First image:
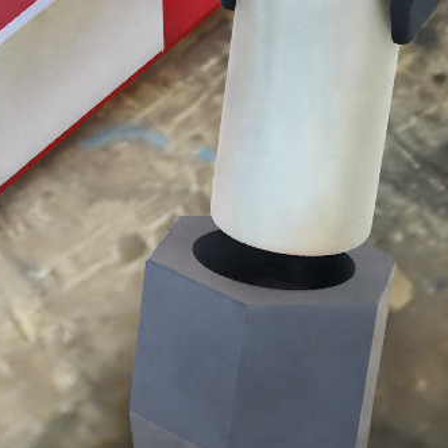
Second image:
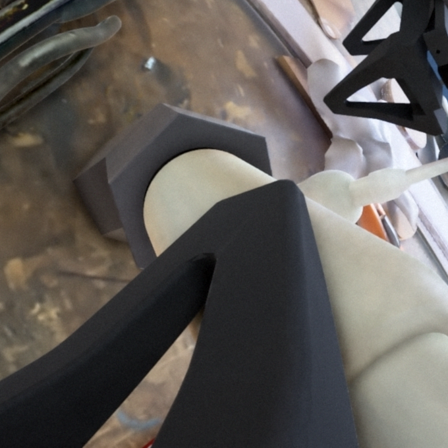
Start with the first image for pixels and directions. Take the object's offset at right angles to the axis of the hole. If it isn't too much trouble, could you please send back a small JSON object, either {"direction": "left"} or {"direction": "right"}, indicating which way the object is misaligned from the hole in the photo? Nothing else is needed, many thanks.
{"direction": "right"}
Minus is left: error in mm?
2.2 mm
